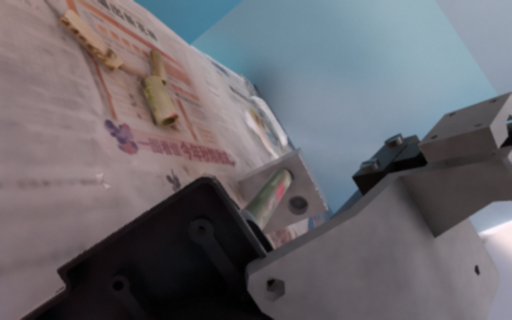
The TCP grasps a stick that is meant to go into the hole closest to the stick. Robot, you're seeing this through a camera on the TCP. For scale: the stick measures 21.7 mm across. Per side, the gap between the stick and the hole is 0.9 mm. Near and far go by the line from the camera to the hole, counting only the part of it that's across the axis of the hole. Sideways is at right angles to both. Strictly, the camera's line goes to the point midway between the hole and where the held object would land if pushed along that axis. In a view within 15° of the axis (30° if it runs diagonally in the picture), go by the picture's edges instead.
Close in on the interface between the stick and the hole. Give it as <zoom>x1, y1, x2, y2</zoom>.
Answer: <zoom>230, 120, 330, 220</zoom>
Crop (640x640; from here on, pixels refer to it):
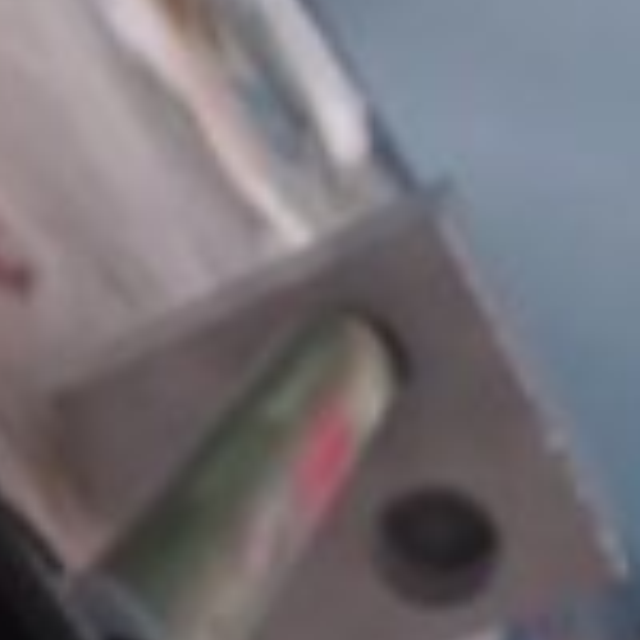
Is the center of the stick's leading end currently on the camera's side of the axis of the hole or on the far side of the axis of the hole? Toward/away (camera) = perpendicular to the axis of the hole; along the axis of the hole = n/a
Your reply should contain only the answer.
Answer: camera's side
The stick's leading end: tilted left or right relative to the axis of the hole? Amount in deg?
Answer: right, 5°
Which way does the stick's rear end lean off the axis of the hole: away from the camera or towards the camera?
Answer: away
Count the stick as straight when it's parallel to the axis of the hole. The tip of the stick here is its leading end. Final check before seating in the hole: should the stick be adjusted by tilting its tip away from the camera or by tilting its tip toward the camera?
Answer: It should be adjusted by tilting its tip 8° away from the camera.
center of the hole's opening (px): [341, 372]
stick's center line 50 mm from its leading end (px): [247, 490]
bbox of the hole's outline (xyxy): [276, 307, 407, 435]
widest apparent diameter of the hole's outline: 132 px
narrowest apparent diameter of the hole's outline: 124 px
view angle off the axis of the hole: 17°
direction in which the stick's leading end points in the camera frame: [0.33, -0.28, 0.90]
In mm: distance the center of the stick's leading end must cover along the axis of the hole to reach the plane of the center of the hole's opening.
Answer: Hard to tell at this size: about 3 to 34 mm. A closer look would help.
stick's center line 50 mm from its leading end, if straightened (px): [290, 464]
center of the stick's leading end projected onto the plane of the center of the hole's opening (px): [343, 347]
